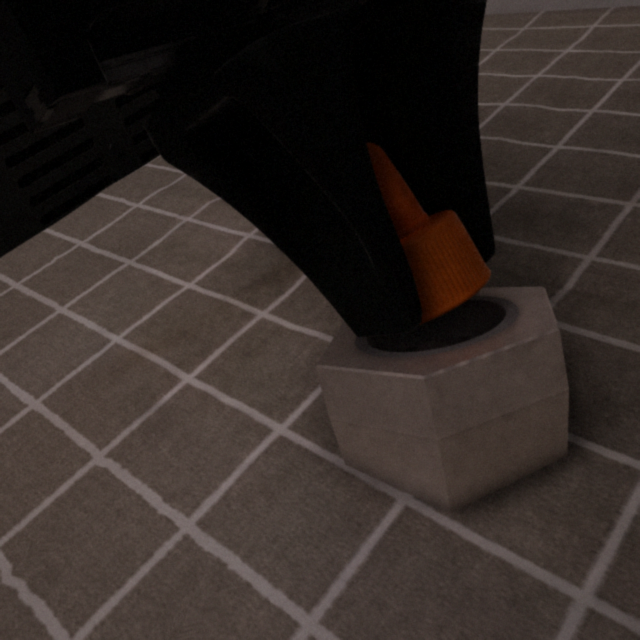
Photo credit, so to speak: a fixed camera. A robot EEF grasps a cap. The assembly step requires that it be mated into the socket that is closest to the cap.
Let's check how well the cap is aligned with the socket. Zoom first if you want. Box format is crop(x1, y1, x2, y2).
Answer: crop(310, 100, 570, 360)
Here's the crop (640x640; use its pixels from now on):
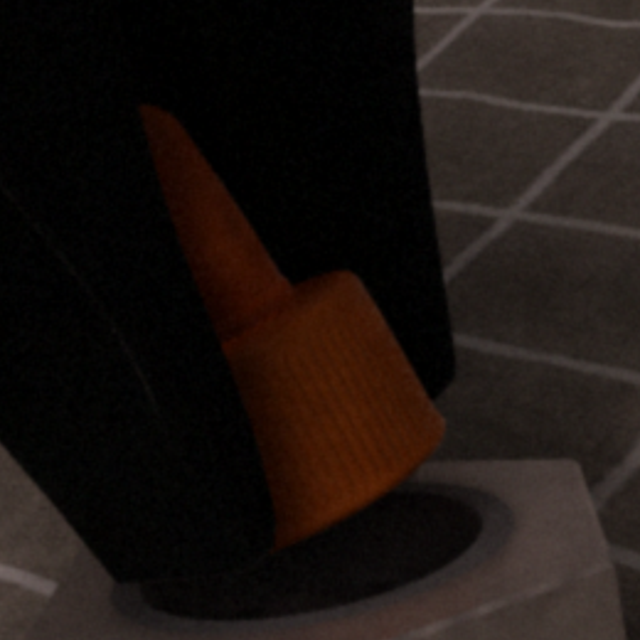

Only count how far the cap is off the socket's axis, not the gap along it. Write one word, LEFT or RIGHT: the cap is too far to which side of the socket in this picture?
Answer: RIGHT

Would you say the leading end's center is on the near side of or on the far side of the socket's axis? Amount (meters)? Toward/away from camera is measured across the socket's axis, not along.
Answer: far side, 0.0031 m

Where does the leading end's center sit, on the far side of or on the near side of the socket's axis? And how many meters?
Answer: far side, 0.0031 m

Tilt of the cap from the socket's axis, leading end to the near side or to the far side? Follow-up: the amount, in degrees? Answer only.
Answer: near side, 1°

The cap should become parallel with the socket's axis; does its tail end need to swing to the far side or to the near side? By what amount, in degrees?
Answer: near side, 1°

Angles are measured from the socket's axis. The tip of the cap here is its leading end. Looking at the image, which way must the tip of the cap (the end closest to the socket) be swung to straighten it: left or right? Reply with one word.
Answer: left

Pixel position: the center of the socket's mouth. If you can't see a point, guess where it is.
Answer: (305, 551)

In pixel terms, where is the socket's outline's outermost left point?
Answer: (138, 585)

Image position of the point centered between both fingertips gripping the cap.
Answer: (285, 473)

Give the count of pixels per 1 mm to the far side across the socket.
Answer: 2.9

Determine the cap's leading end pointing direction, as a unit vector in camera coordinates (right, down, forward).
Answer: [0.50, 0.85, 0.19]

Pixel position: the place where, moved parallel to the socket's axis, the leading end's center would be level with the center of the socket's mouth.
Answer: (323, 538)

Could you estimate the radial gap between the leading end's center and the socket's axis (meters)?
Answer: 0.0038 m
